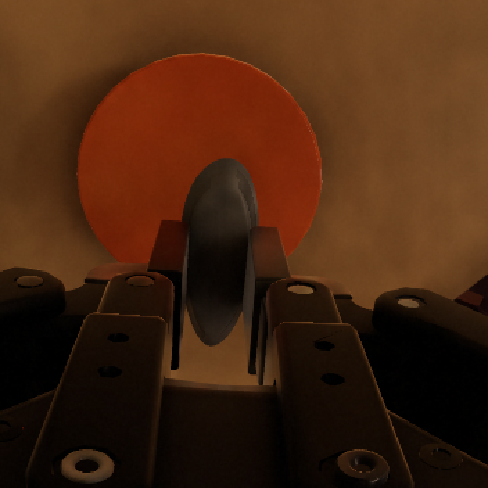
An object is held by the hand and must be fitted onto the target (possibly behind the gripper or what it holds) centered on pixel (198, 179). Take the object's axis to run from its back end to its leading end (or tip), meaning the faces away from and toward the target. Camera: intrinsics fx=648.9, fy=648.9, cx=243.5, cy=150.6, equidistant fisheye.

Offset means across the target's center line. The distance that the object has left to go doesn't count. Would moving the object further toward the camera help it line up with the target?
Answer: Yes
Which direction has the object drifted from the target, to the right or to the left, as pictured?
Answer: It has drifted to the right.
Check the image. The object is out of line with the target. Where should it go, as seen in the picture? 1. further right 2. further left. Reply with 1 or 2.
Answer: 2
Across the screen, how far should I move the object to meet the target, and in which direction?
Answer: 8.4 mm to the left
